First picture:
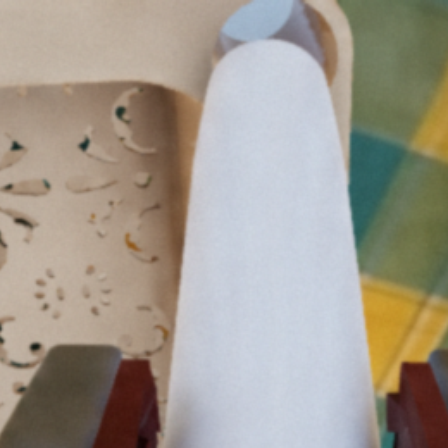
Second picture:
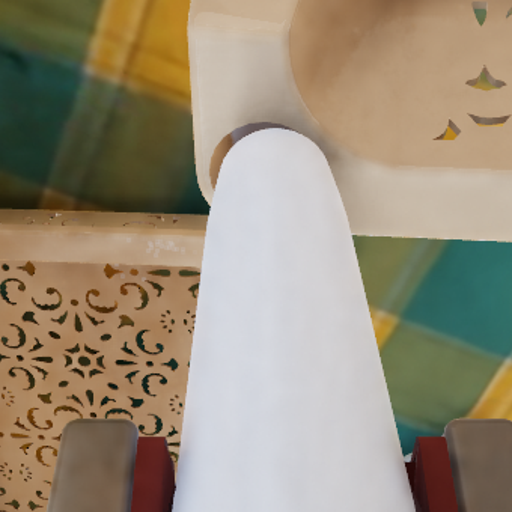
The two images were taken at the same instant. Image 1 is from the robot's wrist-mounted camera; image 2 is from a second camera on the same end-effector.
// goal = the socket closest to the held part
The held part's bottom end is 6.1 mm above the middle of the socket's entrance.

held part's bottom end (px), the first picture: [267, 95]
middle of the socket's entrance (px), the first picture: [275, 61]
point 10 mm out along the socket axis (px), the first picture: [285, 87]
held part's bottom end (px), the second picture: [274, 181]
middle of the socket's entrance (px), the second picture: [266, 174]
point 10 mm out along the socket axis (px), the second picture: [259, 210]
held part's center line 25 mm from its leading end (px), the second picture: [279, 261]
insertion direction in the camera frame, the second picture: [0.10, -0.58, 0.81]
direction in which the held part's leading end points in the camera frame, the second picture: [0.00, -0.46, 0.89]
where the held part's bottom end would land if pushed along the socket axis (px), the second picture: [278, 160]
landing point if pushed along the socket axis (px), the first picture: [262, 78]
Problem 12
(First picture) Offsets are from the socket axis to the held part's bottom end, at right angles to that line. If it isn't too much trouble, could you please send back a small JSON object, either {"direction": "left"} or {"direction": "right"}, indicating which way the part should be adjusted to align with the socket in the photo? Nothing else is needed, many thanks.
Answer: {"direction": "right"}
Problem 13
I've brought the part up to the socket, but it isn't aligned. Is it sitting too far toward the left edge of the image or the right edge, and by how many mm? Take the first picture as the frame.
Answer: The left edge, 2 mm
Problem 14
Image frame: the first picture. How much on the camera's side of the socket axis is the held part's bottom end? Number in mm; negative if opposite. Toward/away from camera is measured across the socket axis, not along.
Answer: -2
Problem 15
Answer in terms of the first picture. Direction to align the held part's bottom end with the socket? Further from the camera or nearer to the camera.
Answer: nearer
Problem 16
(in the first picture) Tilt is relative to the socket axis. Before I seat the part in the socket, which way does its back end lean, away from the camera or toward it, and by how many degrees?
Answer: Away from the camera, by 6 degrees.
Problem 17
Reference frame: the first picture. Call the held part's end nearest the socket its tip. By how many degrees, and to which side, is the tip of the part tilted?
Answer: 8° to the right
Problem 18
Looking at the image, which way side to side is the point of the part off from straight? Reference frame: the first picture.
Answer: Right
